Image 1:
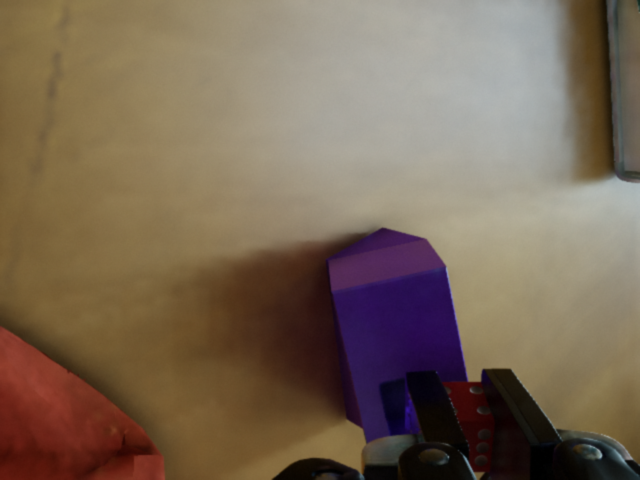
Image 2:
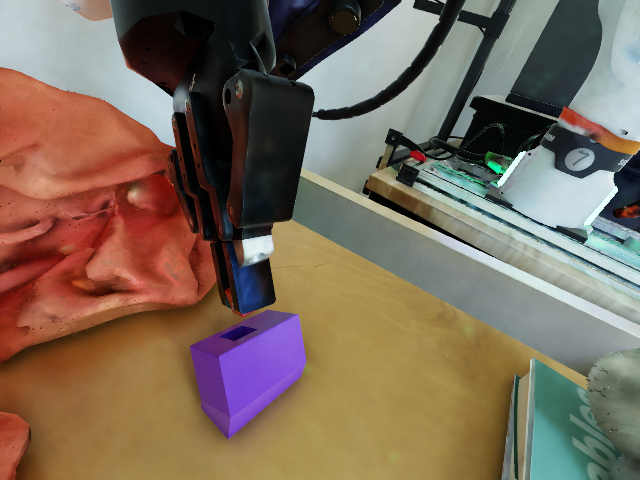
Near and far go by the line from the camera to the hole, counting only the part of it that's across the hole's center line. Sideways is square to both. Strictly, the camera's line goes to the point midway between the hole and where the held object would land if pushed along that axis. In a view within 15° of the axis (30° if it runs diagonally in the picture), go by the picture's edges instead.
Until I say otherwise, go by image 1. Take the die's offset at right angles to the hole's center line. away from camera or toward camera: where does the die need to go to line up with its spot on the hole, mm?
away from camera, 3.0 mm
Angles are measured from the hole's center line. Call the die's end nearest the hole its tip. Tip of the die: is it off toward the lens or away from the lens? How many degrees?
Toward the lens, 11°
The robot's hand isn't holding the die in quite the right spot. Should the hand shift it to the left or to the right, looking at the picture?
It should shift it to the left.
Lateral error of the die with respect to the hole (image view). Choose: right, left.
Right
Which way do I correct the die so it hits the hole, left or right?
left
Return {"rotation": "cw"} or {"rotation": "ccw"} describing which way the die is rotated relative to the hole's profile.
{"rotation": "cw"}
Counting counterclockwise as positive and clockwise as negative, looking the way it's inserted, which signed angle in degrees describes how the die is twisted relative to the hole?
-13°
